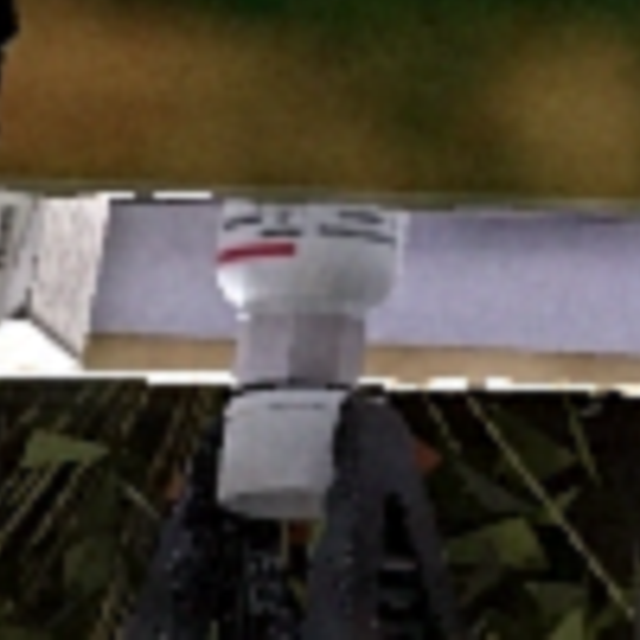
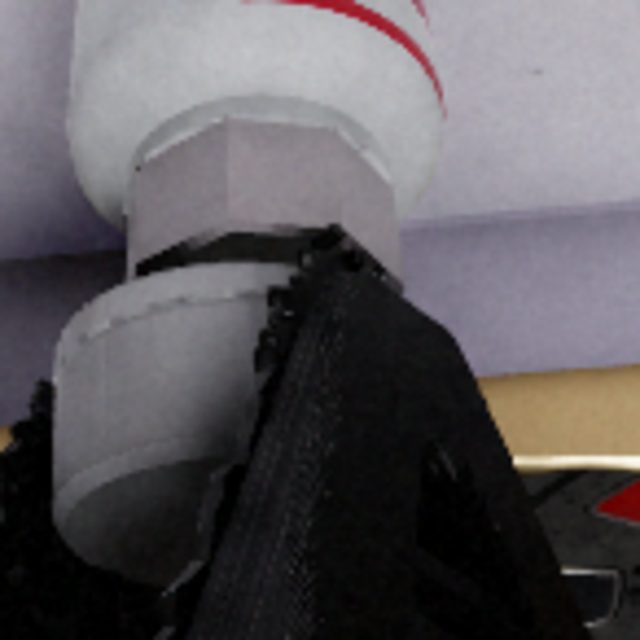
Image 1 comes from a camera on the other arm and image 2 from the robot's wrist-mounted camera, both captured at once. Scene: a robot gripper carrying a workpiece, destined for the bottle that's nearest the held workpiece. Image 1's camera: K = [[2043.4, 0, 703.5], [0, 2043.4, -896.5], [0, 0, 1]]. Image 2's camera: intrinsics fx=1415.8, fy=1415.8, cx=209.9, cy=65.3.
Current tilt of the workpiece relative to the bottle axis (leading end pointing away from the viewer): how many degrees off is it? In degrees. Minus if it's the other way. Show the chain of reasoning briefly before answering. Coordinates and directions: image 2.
Leading end at (233, 353)
10 mm back along its center line: (237, 465)
If it were straight, that would be at (235, 459)
The difference has a component of 6.7 px away from the viewer
At about 6.49 px/mm, that's 6.7 / 6.49 = 1.0 mm
Its back end leans asin(1.0 / 10) = 6° that way, so its leading end points toward the viewer
Answer: -6

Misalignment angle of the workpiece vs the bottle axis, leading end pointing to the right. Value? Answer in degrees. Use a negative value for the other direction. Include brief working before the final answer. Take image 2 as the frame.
Leading end at (233, 353)
10 mm back along its center line: (237, 465)
If it were straight, that would be at (235, 459)
The difference has a component of 1.6 px to the right
At about 12.52 px/mm, that's 1.6 / 12.52 = 0.1 mm
Its back end leans asin(0.1 / 10) = 1° that way, so its leading end points to the left
Answer: -1

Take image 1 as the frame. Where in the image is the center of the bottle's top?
(295, 388)

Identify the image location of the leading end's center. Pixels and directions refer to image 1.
(308, 408)

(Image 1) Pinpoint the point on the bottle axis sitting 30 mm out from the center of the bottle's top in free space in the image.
(273, 583)

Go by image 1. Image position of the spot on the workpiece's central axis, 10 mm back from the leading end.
(301, 470)

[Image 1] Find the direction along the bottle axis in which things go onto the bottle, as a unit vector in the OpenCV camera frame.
[0.01, -0.78, 0.63]

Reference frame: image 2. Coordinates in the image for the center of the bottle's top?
(262, 308)

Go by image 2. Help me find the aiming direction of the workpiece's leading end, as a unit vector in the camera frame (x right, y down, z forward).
[-0.02, -0.77, 0.64]

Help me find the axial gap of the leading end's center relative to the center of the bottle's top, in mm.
3.2 mm

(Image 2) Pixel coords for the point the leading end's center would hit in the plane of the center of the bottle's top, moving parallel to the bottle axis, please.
(232, 321)

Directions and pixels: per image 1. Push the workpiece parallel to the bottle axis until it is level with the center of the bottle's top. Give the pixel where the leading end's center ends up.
(310, 388)

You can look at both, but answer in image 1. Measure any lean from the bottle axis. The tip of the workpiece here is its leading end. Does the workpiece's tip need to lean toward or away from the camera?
It needs to lean toward the camera.

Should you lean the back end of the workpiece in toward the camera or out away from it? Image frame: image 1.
away
